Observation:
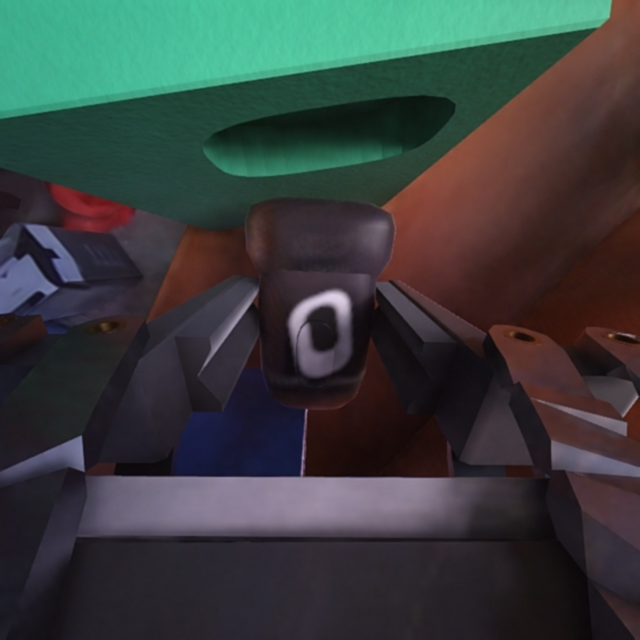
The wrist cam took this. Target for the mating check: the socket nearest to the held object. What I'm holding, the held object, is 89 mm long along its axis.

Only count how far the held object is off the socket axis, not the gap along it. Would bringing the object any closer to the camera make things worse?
No
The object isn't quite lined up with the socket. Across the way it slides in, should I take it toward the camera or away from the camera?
toward
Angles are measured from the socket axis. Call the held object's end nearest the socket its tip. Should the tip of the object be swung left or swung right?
It should be swung left.
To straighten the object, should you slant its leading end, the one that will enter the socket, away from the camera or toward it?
away
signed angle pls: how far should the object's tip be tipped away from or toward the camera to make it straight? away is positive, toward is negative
+7.3°
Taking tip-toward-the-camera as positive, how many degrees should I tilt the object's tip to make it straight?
-7.3 degrees
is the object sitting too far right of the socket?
no
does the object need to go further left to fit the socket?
no
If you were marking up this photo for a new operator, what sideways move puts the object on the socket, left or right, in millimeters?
Right, 3.2 mm
